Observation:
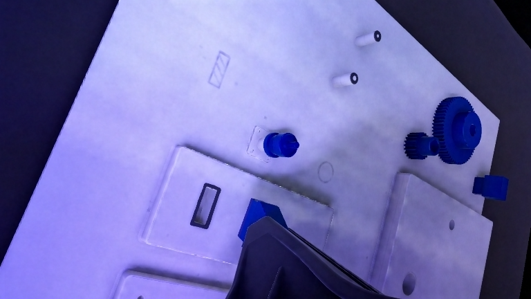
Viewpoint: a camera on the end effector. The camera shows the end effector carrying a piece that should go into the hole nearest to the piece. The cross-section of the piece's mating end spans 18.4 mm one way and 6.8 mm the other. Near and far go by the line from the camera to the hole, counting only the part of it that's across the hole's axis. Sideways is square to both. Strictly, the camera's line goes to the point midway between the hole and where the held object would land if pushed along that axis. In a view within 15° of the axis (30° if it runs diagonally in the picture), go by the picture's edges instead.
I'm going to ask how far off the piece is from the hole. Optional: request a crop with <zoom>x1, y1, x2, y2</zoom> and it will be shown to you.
<zoom>170, 140, 290, 260</zoom>
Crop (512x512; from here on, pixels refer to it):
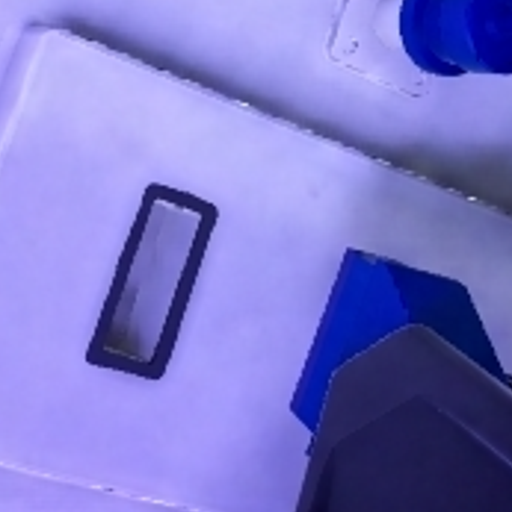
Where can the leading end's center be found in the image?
[344, 334]
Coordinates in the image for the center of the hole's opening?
[154, 281]
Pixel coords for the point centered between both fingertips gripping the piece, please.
[422, 369]
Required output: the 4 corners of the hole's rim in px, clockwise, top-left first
[155, 196], [206, 215], [154, 365], [100, 349]
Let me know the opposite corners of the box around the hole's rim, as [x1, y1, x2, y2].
[100, 196, 206, 365]
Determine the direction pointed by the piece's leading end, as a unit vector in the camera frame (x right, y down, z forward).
[-0.43, -0.17, 0.89]
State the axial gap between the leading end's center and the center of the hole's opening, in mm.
34.8
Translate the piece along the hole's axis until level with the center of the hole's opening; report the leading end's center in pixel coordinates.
[193, 288]
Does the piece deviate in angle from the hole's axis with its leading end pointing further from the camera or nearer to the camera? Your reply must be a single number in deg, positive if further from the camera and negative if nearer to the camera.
+5.2
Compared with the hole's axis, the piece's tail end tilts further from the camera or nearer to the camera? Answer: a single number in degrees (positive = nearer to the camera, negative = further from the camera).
+5.2
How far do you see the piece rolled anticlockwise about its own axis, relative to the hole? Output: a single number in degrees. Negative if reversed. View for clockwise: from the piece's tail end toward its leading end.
+4.7
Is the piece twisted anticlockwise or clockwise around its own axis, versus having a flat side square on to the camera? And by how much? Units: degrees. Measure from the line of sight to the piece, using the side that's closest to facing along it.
23.0 degrees anticlockwise
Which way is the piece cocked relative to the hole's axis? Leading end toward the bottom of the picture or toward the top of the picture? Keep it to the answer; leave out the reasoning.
Up
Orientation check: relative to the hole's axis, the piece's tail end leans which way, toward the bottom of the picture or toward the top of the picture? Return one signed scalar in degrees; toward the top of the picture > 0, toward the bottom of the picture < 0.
-11.7
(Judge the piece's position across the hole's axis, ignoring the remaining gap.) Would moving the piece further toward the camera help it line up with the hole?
Yes
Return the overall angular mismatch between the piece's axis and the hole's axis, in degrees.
12.8
